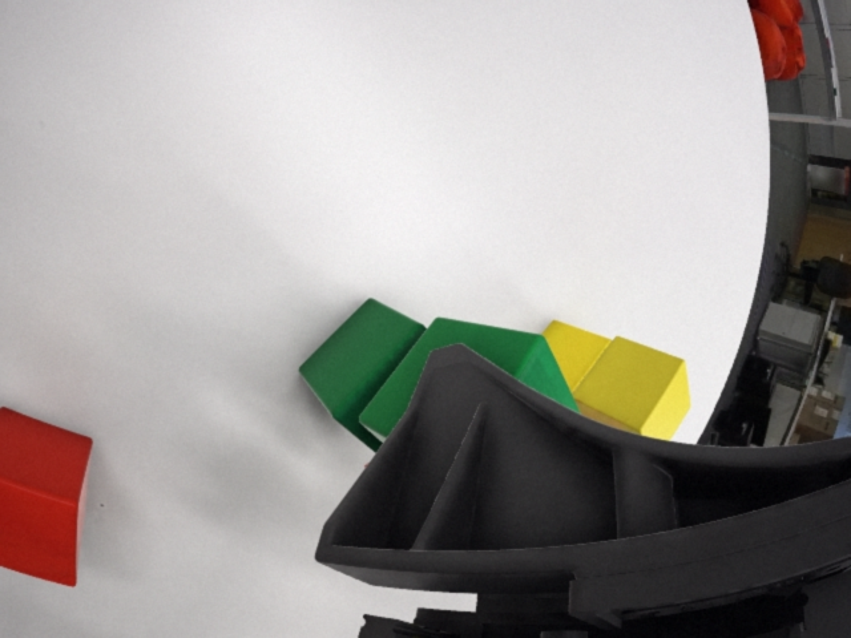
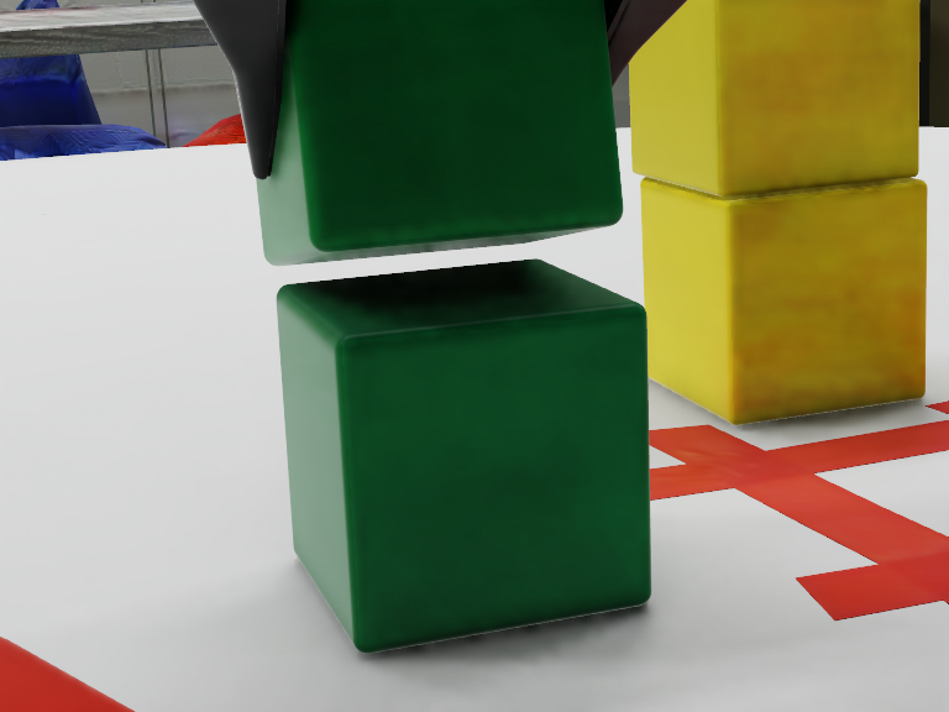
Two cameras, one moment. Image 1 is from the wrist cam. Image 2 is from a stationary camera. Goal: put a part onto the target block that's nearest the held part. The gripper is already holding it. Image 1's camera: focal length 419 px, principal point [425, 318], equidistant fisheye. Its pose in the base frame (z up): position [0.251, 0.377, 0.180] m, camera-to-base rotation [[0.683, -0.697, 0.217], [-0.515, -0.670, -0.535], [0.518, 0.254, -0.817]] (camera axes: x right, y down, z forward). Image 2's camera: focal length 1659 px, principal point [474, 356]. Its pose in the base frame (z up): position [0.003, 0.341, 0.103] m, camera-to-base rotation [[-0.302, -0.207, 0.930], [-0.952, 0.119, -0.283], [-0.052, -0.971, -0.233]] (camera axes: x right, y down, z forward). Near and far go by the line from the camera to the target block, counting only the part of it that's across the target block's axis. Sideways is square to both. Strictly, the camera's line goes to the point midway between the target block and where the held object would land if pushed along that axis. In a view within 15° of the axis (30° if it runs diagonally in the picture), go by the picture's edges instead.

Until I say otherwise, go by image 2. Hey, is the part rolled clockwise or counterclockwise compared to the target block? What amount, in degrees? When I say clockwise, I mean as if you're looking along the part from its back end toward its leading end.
1° clockwise
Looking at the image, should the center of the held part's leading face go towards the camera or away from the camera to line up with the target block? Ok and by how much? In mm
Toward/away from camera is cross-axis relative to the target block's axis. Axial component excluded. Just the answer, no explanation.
5.1 mm towards
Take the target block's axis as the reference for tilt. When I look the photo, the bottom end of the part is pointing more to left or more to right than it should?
right
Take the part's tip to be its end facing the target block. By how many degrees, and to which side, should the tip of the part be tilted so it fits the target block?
3° to the left
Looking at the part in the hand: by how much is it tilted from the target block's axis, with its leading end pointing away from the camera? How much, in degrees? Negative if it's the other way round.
-12
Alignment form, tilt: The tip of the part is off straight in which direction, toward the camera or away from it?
The tip is off straight by 12° toward the camera.
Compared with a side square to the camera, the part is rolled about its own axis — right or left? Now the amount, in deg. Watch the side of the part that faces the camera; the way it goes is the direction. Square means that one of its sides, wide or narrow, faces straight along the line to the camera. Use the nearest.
15° right
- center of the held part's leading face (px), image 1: [430, 402]
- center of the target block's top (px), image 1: [413, 406]
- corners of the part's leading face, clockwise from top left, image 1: [435, 314], [488, 389], [426, 480], [354, 418]
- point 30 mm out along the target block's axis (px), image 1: [456, 441]
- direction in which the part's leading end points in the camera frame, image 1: [-0.65, -0.11, 0.75]
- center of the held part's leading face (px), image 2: [435, 247]
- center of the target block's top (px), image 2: [450, 291]
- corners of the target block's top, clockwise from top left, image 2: [274, 282], [540, 253], [648, 301], [338, 338]
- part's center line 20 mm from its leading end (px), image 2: [423, 126]
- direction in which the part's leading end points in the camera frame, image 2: [0.10, 0.99, 0.03]
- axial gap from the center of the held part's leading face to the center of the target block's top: 6.5 mm
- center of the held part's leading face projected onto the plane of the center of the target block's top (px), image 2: [437, 286]
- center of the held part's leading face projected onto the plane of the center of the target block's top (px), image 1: [422, 396]
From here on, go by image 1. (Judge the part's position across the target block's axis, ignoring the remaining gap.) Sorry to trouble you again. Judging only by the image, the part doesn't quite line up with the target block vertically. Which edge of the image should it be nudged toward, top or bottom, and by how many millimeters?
Bottom, 5.5 mm
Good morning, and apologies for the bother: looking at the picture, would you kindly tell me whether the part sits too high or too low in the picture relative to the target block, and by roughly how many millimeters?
Too high, by 5.5 mm
